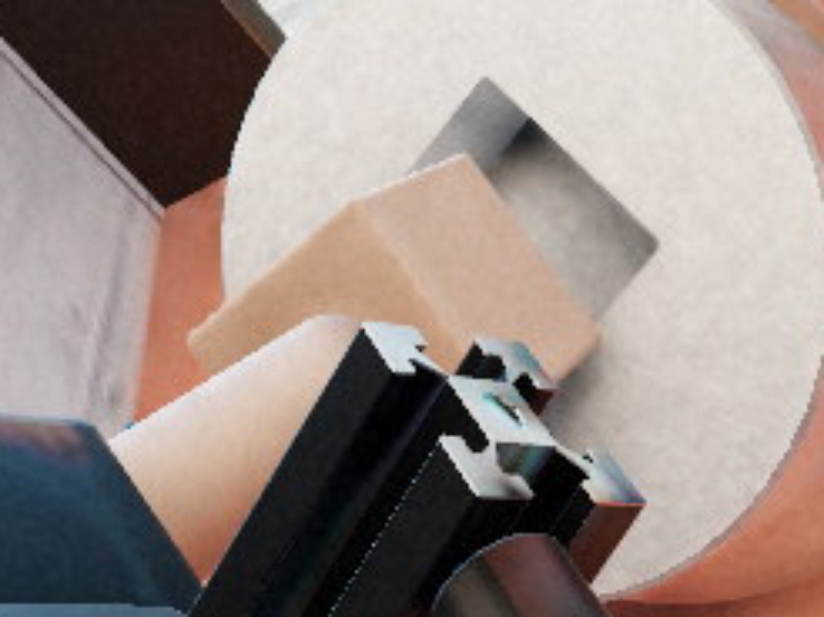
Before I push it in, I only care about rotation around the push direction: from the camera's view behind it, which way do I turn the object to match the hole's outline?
Counterclockwise
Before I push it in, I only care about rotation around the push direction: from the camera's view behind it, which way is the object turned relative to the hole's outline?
Clockwise
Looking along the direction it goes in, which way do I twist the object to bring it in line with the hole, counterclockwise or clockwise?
Twist it 13° counterclockwise.
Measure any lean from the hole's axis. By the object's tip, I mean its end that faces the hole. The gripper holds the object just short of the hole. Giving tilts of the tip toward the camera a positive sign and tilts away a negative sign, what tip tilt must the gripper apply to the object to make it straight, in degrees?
+4°
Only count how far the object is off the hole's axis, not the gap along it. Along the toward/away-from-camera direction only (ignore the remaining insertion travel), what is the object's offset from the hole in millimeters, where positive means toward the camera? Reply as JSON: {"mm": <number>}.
{"mm": -3.7}
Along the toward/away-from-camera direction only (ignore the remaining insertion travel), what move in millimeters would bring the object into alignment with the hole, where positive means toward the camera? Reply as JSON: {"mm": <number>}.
{"mm": 3.7}
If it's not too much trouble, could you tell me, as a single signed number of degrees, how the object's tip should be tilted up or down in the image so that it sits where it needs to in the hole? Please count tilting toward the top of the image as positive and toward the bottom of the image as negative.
-10°
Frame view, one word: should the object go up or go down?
up
